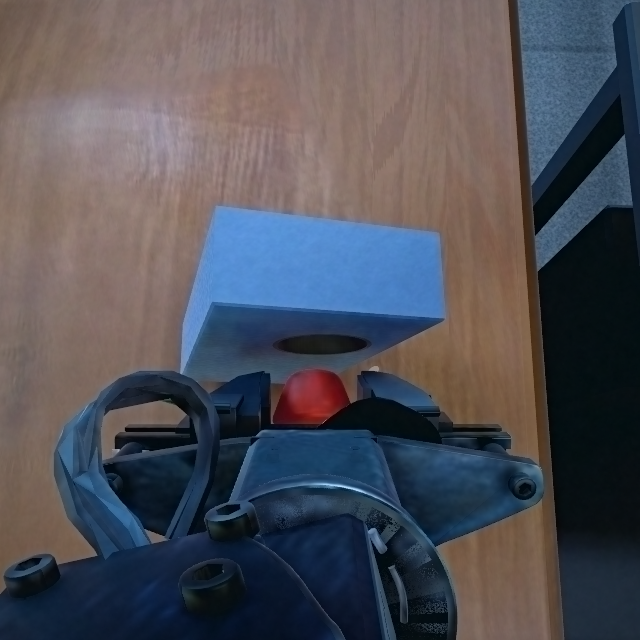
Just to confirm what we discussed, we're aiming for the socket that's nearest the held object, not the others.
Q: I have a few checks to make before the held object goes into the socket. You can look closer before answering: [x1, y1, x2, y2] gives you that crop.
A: [220, 260, 420, 460]
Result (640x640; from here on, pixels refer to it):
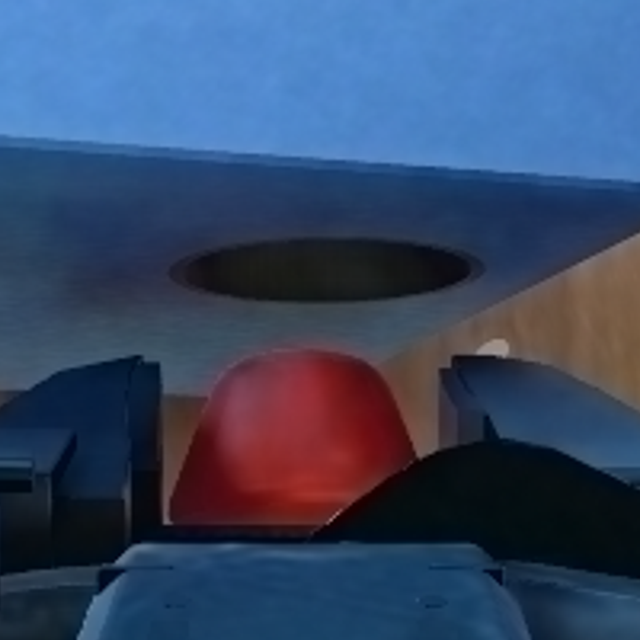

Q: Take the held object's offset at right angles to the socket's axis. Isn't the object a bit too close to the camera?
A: No

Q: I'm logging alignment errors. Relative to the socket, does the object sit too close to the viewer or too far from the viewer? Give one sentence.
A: It sits too far from the viewer.
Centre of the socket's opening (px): [326, 273]
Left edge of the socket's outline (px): [181, 275]
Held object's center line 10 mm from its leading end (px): [301, 456]
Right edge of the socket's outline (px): [471, 271]
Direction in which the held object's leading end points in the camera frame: [-0.01, -0.94, 0.34]
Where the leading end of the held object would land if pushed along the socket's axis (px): [300, 290]
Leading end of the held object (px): [301, 357]
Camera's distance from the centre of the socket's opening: 17.4 cm

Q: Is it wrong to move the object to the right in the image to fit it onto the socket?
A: No

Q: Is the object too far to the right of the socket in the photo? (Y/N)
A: N
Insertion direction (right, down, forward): [-0.01, -0.97, 0.26]

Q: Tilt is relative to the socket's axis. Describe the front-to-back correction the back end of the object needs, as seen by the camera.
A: Leaning away from the camera

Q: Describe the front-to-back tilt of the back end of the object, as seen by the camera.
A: Leaning toward the camera
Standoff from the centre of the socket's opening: 7 mm
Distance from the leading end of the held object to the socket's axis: 8 mm
